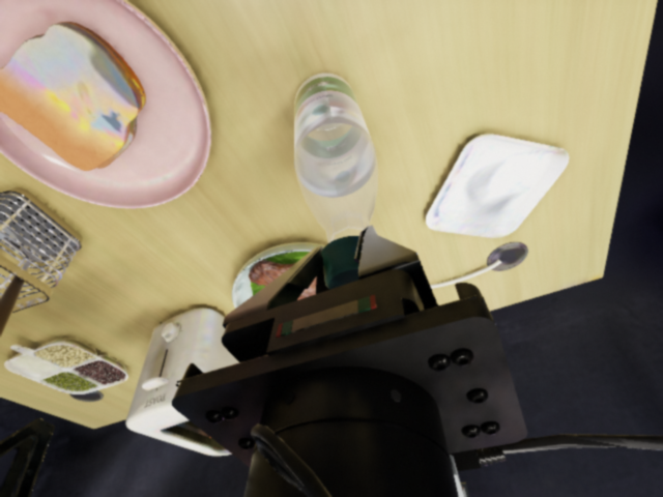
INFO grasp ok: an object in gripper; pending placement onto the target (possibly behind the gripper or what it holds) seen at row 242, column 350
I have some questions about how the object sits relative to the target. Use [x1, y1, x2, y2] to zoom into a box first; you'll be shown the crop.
[290, 210, 400, 320]
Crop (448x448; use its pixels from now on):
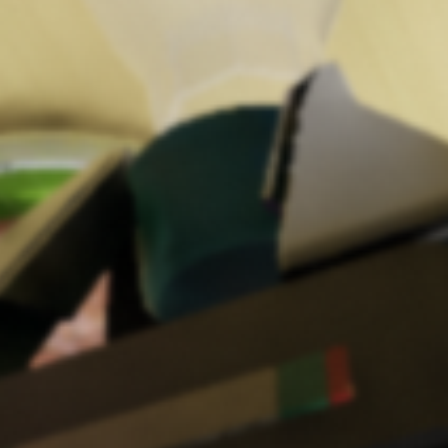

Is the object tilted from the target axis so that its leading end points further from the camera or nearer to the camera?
Nearer

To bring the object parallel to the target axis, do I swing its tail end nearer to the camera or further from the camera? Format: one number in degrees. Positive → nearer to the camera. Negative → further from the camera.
+11

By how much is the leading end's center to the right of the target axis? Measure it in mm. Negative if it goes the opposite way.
-1.6

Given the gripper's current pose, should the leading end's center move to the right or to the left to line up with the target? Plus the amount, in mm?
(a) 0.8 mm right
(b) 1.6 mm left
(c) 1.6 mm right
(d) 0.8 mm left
c

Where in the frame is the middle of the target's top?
(246, 133)

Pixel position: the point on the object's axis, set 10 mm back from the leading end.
(252, 239)

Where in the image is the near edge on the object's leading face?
(229, 107)

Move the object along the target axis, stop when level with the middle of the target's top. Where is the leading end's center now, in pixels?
(235, 135)

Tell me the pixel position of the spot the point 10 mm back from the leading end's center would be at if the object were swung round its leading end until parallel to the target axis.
(252, 230)
